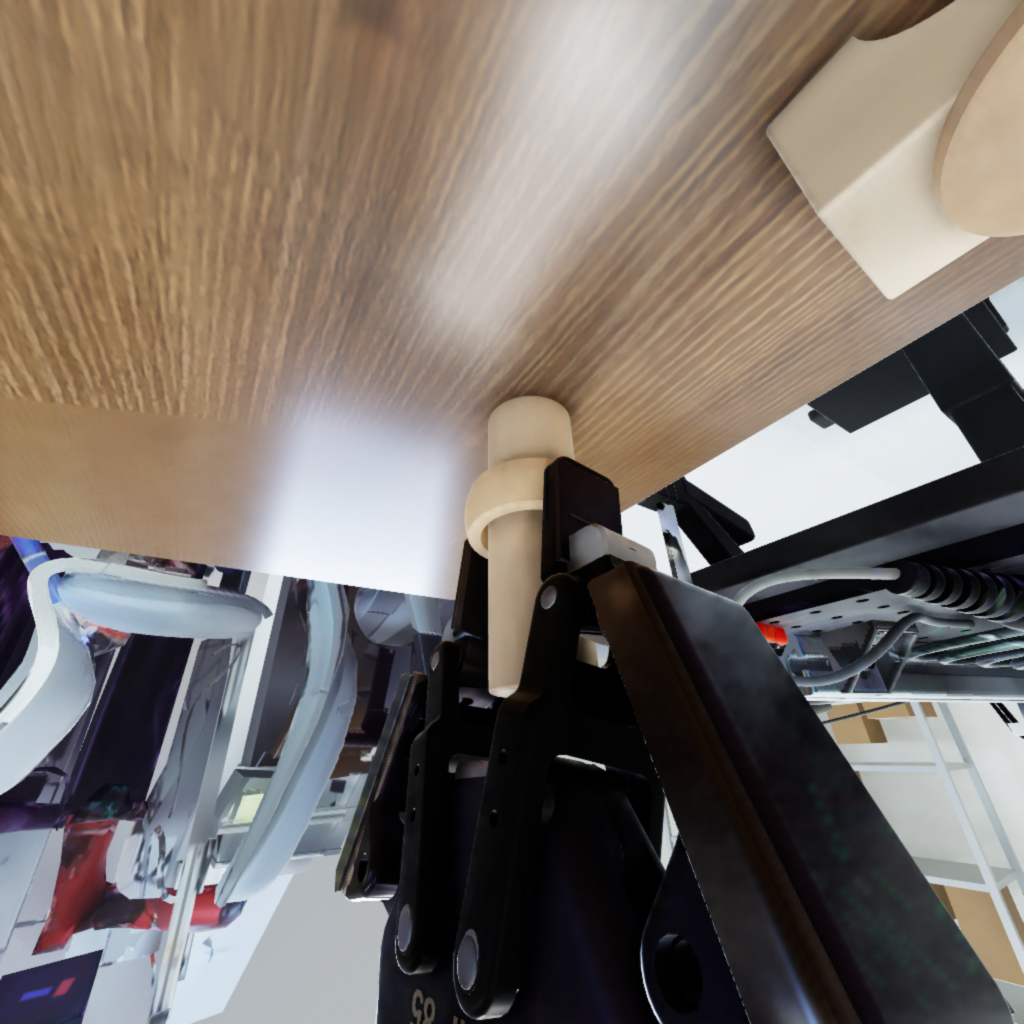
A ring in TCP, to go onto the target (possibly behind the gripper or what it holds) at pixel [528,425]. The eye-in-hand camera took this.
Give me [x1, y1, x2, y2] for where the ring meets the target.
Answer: [440, 380, 640, 580]
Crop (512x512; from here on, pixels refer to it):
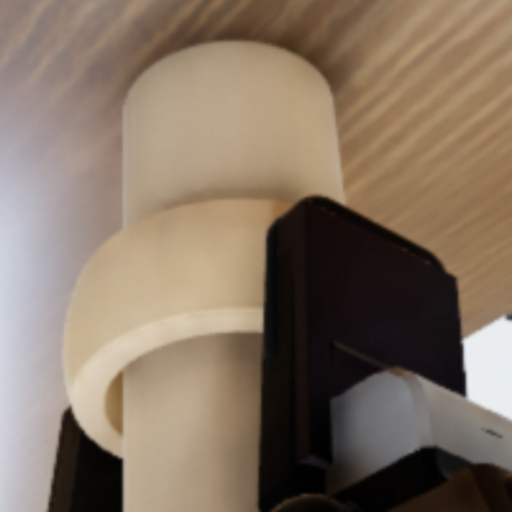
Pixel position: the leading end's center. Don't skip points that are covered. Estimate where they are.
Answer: x=233, y=299
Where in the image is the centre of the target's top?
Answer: x=227, y=115
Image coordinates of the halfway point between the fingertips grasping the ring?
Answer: x=249, y=330
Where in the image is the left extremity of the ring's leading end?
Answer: x=75, y=307
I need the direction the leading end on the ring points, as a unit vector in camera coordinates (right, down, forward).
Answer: [-0.01, -0.83, 0.55]
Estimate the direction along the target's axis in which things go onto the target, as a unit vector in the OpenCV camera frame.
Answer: [-0.03, -0.88, 0.47]
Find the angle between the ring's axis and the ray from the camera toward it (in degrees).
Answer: 54°
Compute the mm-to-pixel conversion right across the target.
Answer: 7.2
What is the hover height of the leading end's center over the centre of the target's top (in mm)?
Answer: 29.5 mm
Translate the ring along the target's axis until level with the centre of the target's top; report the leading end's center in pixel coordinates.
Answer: x=223, y=117
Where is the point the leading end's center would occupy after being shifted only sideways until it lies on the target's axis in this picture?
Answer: x=238, y=298
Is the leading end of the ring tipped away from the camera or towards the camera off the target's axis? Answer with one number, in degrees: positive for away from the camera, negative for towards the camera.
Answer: 5
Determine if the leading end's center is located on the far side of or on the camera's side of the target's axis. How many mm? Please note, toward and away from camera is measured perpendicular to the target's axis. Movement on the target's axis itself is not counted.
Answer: far side, 0.2 mm
